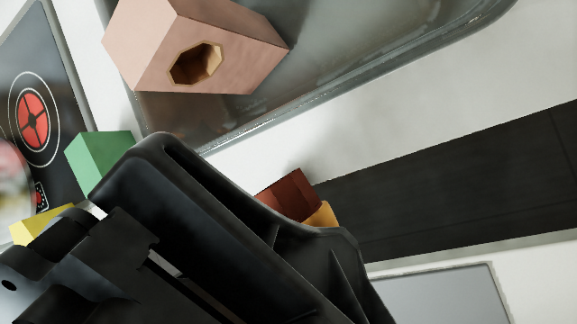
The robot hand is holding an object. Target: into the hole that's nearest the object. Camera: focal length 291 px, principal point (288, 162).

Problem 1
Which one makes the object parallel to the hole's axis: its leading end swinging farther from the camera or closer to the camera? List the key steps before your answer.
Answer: If it were straight, the object would be seen about 83° from end-on
It's seen about 91° from end-on
Its back end leans 91 - 83 = 8° farther from the camera, so its leading end points closer to the camera
Answer: Farther
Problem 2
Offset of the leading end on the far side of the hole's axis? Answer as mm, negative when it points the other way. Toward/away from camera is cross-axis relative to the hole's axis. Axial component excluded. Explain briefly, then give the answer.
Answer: Leading end at (273, 182), hole at (197, 65)
Gap along the axis ≈ 81.5 mm
Pushed straight in, it lands at (194, 67)
Its miss has a component of 0.2 px farther from the camera
Scale that way ≈ 1.04 px/mm
Offset = 0.2 / 1.04 = 0.2 mm
Answer: +0.2
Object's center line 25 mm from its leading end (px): (300, 221)
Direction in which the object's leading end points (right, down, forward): [-0.56, -0.83, 0.02]
